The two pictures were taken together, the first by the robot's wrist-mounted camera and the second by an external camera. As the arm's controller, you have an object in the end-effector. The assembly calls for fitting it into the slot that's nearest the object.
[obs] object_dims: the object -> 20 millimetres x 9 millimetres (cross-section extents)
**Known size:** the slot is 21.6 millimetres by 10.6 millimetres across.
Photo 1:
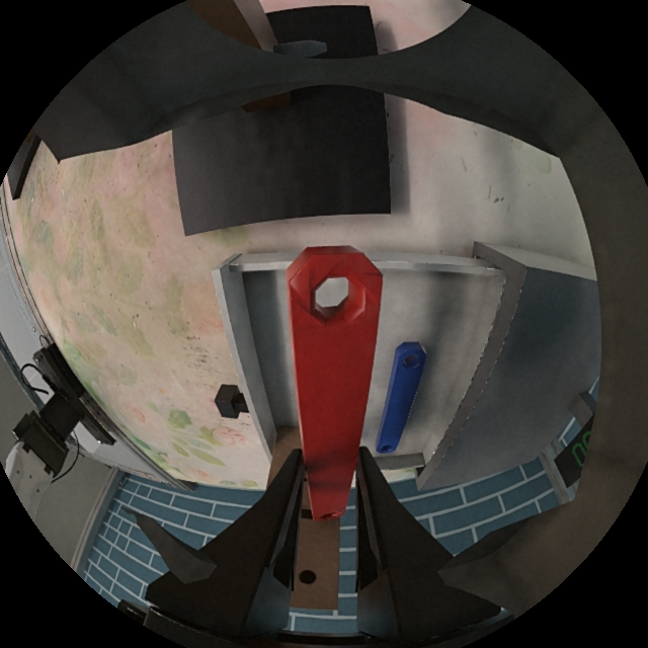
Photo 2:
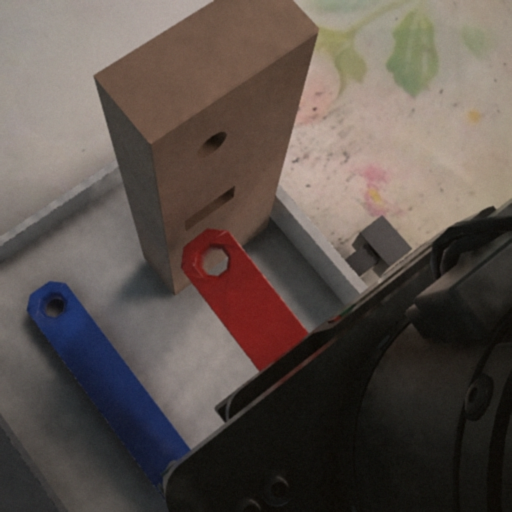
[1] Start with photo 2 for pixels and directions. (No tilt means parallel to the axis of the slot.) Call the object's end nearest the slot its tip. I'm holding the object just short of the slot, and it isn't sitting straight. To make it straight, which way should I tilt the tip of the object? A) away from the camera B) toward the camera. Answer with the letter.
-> A
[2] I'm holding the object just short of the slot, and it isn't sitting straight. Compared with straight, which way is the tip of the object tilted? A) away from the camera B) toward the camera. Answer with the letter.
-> B
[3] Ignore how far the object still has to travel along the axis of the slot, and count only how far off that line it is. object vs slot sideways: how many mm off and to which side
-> 9.9 mm, left
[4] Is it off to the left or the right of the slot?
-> left
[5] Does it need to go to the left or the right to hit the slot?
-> right
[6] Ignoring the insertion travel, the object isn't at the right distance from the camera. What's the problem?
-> It's too close to the camera.
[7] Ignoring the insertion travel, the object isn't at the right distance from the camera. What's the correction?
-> Move it farther from the camera.
